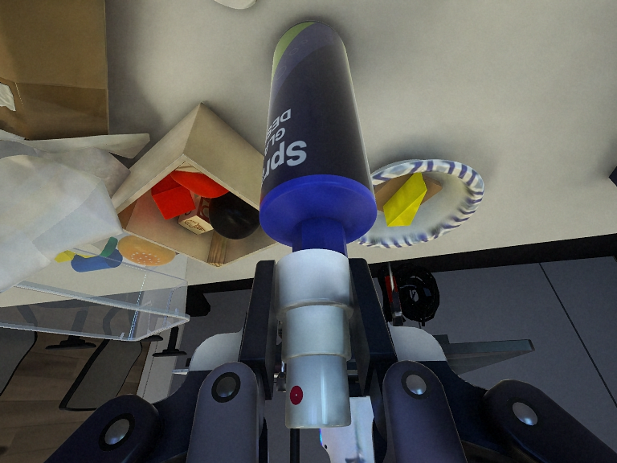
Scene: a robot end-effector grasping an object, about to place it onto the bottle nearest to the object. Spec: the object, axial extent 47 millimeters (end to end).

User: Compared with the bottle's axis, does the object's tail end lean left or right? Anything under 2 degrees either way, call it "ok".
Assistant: ok

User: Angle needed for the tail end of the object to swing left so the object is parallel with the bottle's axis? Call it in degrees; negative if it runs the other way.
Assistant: 1

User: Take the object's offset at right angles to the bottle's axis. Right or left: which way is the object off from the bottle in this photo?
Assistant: It's off to the left.

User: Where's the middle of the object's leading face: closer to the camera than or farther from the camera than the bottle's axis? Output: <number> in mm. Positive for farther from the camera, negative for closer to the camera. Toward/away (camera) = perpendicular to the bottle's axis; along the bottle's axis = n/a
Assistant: -6.1

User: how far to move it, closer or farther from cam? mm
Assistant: farther, 6.1 mm
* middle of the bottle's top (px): (320, 262)
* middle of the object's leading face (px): (313, 267)
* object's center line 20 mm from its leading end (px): (315, 323)
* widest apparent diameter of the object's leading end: 75 px
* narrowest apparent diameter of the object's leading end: 35 px
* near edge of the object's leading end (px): (311, 248)
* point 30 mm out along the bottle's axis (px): (324, 343)
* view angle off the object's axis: 63 degrees
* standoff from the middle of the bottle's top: 4.9 mm
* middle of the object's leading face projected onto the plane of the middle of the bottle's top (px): (312, 255)
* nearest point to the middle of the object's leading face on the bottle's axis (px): (321, 273)
